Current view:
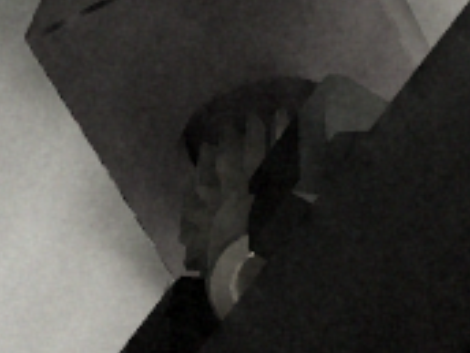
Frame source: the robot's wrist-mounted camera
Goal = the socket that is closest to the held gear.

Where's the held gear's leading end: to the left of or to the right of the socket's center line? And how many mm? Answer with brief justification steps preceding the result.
Leading end at (281, 196), socket at (278, 171)
Gap along the axis ≈ 1.1 mm
Pushed straight in, it lands at (281, 192)
Its miss has a component of 4.7 px right
Scale that way ≈ 8.58 px/mm
Offset = 4.7 / 8.58 = 0.5 mm
So: 0.5 mm right
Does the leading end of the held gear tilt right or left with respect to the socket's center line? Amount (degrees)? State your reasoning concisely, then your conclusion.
Leading end at (281, 196)
10 mm back along its center line: (280, 239)
If it were straight, that would be at (277, 238)
The difference has a component of 2.7 px right
At about 8.96 px/mm, that's 2.7 / 8.96 = 0.3 mm
Its rear end leans asin(0.3 / 10) = 2° that way, so its leading end points left
So: 2° left
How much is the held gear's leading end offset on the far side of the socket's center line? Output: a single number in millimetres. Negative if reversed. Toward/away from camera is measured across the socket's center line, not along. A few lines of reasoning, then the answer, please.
Leading end at (281, 196), socket at (278, 171)
Gap along the axis ≈ 1.1 mm
Pushed straight in, it lands at (281, 192)
Its miss has a component of 19.8 px to the far side
Scale that way ≈ 7.65 px/mm
Offset = 19.8 / 7.65 = 2.6 mm
So: 2.6
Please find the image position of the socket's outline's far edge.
(270, 262)
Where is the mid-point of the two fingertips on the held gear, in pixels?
(277, 246)
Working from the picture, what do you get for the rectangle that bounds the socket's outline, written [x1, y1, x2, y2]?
[175, 75, 383, 262]
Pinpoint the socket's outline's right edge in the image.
(383, 181)
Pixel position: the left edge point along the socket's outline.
(174, 162)
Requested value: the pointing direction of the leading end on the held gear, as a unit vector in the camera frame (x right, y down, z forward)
[0.02, -0.51, 0.86]
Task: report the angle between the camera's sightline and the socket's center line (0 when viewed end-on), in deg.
27
